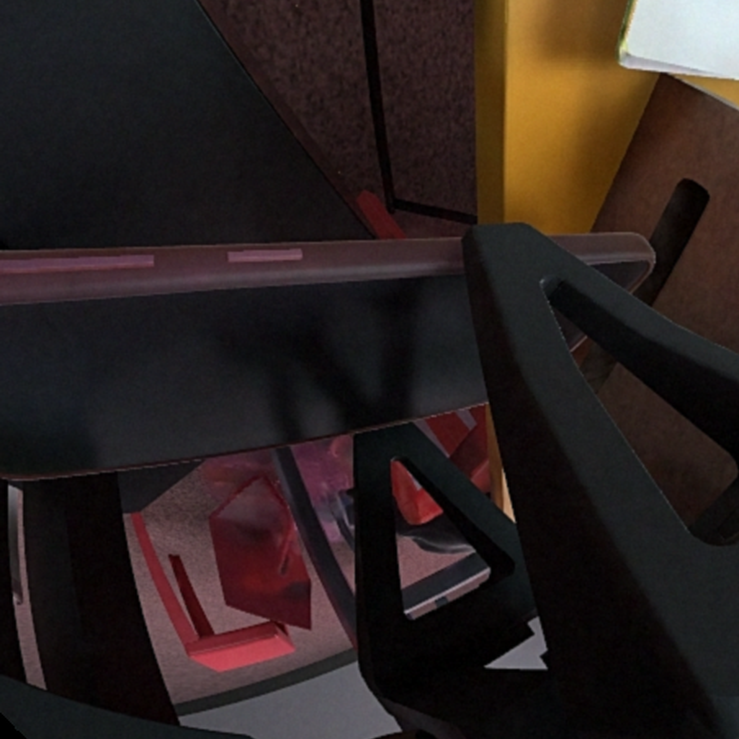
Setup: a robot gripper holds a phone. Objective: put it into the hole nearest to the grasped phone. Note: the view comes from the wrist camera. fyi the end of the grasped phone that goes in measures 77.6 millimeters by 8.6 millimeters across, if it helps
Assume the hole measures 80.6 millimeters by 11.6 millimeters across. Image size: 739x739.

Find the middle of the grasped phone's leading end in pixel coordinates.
[583, 324]
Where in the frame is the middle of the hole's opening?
[636, 298]
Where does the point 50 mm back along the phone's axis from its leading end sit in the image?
[436, 355]
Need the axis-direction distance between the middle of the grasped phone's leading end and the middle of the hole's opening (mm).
15.6 mm
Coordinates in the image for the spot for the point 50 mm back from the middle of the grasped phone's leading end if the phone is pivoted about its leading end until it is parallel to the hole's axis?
[435, 356]
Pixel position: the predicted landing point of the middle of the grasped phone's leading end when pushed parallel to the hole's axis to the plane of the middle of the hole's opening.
[616, 316]
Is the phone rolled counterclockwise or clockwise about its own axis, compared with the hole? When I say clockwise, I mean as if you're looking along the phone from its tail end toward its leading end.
clockwise
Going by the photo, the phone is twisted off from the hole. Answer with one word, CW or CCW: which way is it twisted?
CW
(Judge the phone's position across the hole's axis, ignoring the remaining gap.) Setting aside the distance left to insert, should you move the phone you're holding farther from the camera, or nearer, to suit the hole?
Nearer
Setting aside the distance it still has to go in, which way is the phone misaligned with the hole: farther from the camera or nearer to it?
Farther
